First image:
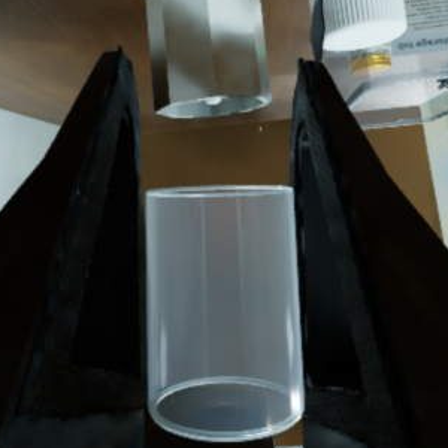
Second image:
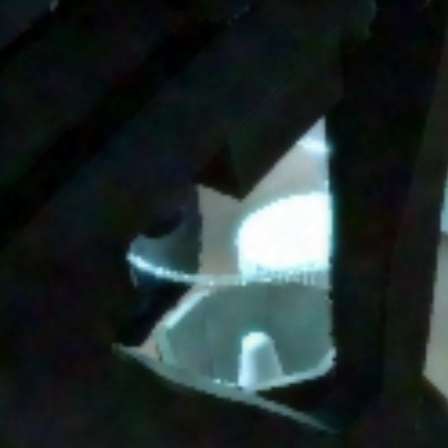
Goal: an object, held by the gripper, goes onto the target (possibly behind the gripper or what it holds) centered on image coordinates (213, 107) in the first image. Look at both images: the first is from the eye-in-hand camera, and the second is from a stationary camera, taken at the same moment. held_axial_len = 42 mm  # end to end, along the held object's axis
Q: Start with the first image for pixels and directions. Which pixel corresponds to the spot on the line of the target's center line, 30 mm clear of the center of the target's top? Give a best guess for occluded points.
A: x=227, y=249
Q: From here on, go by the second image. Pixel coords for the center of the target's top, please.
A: x=255, y=331
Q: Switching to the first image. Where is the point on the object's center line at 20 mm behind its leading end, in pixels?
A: x=222, y=289
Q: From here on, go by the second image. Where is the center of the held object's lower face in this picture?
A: x=241, y=204
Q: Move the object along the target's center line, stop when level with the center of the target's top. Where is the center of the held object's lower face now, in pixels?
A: x=258, y=333
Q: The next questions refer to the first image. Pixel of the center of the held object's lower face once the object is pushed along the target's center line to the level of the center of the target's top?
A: x=210, y=108
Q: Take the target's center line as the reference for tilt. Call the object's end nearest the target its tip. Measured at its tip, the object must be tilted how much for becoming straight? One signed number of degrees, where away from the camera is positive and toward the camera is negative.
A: -3°
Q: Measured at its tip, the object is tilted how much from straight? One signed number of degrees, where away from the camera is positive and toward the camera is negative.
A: +3°
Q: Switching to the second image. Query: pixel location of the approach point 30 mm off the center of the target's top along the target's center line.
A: x=225, y=104
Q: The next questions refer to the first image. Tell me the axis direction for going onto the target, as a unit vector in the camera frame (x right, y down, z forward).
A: [-0.09, -0.98, 0.16]
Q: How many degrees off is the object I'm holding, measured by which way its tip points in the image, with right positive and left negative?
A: 4°
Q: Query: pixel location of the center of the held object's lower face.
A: x=218, y=189
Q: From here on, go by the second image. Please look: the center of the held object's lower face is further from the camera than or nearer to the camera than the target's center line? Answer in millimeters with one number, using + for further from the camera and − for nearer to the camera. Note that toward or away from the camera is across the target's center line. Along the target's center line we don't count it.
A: 0
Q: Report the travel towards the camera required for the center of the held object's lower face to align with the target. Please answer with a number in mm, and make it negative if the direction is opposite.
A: 0
